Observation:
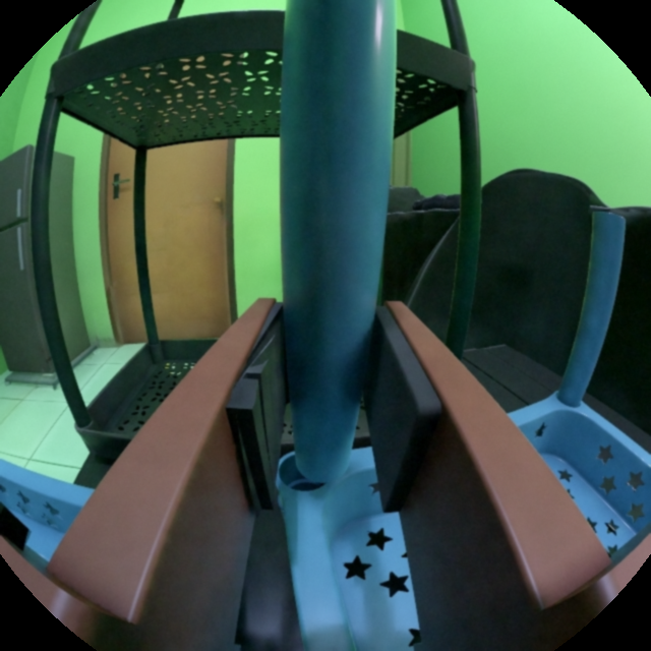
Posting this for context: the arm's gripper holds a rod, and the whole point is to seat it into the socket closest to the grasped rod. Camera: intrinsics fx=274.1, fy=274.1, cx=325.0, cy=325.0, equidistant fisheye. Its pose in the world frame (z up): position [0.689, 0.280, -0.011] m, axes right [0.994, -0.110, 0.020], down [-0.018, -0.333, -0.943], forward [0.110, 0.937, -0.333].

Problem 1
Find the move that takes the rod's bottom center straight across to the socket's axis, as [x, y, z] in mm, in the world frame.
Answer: [-5.8, 5.7, 0.0]
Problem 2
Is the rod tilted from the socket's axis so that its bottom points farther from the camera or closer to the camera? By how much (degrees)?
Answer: farther, 8 degrees
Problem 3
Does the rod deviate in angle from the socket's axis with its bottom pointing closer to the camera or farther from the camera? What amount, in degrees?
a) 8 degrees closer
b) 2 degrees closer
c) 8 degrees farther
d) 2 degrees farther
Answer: c
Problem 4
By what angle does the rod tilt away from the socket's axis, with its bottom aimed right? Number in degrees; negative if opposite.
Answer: 0
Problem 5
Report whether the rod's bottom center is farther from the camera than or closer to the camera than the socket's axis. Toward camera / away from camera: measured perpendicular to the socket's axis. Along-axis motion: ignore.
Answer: closer
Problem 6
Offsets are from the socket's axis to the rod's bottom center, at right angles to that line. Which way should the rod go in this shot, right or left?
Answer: It should go left.
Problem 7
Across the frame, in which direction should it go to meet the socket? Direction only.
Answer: left
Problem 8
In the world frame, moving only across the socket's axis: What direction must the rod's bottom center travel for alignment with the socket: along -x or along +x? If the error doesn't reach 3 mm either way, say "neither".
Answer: -x
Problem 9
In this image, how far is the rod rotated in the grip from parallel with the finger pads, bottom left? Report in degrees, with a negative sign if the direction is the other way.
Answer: 0
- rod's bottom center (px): [322, 462]
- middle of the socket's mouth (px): [304, 470]
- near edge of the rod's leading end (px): [323, 484]
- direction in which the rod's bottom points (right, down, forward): [-0.03, 0.88, 0.46]
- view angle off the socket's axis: 40 degrees
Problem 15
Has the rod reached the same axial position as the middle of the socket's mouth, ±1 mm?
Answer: no
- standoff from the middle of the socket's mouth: 10.6 mm
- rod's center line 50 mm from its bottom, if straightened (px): [325, 319]
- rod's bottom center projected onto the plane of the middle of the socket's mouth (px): [321, 481]
